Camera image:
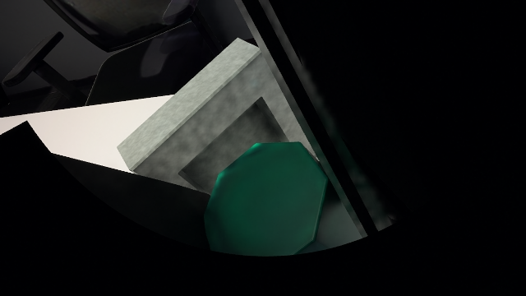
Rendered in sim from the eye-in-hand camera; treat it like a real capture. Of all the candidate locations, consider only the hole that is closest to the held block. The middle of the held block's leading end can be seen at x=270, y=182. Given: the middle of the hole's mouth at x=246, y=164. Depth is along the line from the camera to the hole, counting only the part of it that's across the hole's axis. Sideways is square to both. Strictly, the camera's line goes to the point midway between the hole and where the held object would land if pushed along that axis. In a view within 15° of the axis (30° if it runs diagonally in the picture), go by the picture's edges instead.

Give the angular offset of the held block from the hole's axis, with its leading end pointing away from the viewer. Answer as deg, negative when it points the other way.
+3

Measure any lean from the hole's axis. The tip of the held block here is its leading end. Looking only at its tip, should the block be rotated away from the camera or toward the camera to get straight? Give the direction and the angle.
Toward the camera, 3°

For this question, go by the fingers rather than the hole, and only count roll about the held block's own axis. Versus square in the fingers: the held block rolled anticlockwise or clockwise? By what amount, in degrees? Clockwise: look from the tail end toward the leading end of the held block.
Anticlockwise, 8°

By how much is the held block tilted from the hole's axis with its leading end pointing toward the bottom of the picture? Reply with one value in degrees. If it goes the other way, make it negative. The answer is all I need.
-14

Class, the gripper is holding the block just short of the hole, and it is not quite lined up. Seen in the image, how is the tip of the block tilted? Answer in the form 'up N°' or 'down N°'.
up 14°

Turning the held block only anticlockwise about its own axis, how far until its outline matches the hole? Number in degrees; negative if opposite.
-9
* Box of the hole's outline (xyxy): [177, 94, 299, 220]
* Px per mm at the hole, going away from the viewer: 1.7
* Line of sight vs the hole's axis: 48°
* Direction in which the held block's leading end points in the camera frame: [-0.37, -0.62, 0.69]
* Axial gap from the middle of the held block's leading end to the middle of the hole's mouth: 14.5 mm
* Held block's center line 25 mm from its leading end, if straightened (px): x=318, y=228
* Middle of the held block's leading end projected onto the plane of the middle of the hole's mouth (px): x=248, y=162
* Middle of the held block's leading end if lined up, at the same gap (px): x=268, y=185
